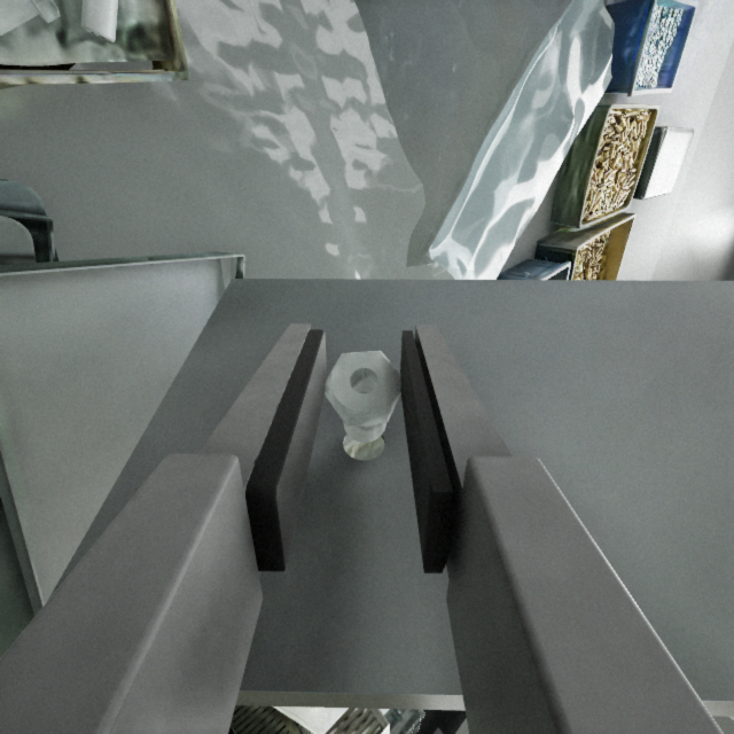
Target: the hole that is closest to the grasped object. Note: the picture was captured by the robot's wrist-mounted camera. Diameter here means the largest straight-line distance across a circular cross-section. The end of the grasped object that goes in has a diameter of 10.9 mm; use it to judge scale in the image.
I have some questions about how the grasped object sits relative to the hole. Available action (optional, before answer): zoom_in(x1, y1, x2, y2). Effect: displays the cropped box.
zoom_in(210, 290, 450, 530)
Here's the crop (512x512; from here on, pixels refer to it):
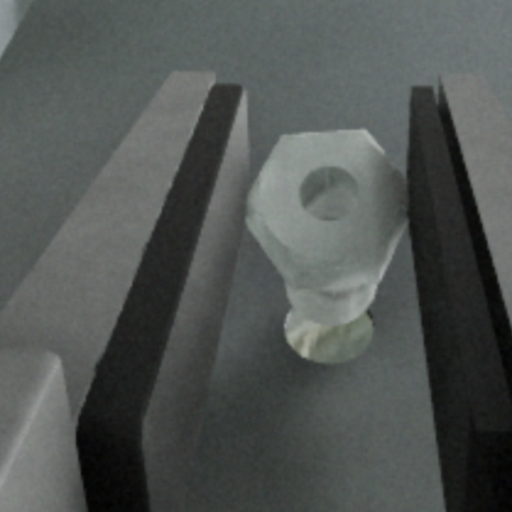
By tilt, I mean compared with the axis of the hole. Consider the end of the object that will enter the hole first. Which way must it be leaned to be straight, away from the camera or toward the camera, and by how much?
Toward the camera, 21°
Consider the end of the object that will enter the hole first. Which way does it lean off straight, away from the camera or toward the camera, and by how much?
Away from the camera, 21°
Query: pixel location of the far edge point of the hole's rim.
(329, 292)
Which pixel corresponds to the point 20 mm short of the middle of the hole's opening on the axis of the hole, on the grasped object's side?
(327, 213)
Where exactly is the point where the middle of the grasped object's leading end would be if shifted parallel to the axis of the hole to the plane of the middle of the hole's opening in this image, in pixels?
(331, 325)
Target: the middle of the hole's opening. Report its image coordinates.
(329, 326)
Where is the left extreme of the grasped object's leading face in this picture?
(285, 284)
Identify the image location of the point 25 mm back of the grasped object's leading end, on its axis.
(329, 193)
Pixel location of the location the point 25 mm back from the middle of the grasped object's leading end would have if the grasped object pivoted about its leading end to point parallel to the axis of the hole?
(328, 120)
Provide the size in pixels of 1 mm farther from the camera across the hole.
6.3
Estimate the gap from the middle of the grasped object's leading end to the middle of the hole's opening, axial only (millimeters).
8 mm
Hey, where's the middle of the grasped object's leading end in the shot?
(331, 283)
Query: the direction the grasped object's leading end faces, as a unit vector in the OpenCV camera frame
[0.00, 0.47, 0.88]
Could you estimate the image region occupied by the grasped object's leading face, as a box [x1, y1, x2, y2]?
[285, 241, 376, 327]
